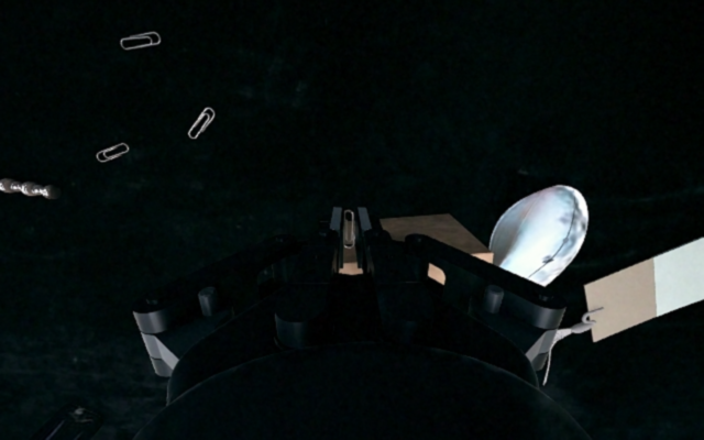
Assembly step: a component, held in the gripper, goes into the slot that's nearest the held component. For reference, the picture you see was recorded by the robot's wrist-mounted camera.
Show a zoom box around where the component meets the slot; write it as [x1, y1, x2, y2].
[300, 180, 420, 300]
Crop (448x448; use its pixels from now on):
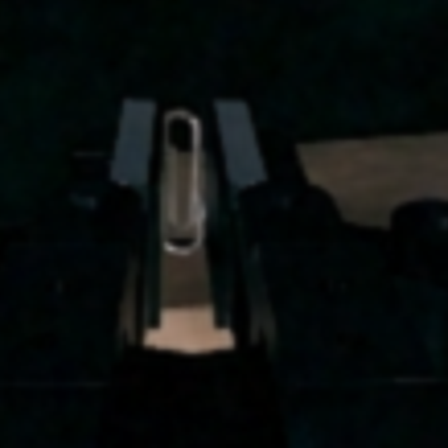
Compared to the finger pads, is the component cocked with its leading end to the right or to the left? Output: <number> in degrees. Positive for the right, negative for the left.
-1.8
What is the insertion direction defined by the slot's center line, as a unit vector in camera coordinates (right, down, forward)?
[0.08, 0.94, 0.34]
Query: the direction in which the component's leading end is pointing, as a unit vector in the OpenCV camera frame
[-0.04, 0.85, 0.52]
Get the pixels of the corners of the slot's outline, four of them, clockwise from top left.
[155, 240], [209, 236], [210, 243], [155, 247]
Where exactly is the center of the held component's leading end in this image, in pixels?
[179, 252]
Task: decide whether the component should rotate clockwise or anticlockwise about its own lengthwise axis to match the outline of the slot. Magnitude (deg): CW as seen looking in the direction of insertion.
Hard to tell from this view: somewhere between 24.0° clockwise and 16.0° anticlockwise. I'd look again from closer, or from another side.
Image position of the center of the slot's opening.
[182, 242]
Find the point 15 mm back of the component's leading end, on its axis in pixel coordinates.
[182, 183]
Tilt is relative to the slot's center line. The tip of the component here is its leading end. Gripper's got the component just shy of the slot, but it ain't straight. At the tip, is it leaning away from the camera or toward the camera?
Away
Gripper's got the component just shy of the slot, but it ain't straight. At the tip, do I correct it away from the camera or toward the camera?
Toward
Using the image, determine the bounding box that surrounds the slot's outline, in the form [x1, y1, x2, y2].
[155, 236, 210, 247]
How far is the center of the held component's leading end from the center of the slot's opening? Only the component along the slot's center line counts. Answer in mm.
1.4 mm
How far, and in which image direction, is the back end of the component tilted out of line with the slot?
6.3° to the right
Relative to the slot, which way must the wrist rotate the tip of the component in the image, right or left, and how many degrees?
Right, 6.3 degrees
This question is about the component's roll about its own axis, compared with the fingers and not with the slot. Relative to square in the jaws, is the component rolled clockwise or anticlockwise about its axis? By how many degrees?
Unclear from this view: probably between 28.0° clockwise and 13.0° anticlockwise. I'd look again from closer, or from another side.
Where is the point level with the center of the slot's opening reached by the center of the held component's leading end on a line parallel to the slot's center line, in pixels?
[179, 260]
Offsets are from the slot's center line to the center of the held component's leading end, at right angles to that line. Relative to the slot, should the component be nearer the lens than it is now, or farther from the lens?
Farther
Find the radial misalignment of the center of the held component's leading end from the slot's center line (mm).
7.4 mm
